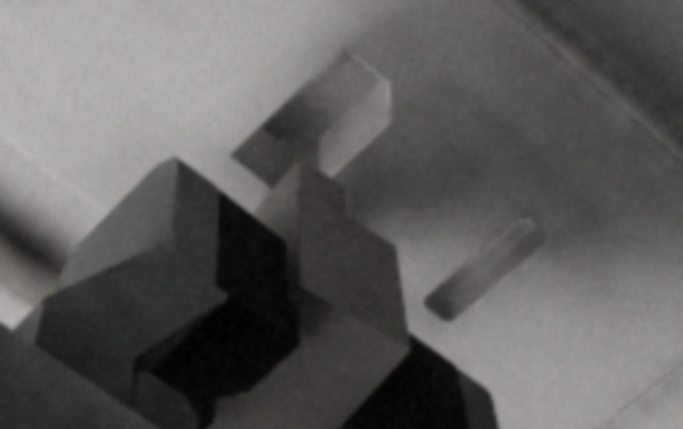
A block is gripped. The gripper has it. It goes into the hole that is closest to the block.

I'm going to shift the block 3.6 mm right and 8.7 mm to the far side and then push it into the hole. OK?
No. That move goes the wrong way. Move the block 3.6 mm right and 8.7 mm to the near side. Then guide it straight in.
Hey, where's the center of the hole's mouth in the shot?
(319, 129)
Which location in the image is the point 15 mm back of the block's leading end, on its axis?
(285, 319)
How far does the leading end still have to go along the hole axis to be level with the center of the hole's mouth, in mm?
6.7 mm
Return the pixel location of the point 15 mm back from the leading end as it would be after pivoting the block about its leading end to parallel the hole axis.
(281, 318)
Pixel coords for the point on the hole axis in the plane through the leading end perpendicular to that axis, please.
(319, 162)
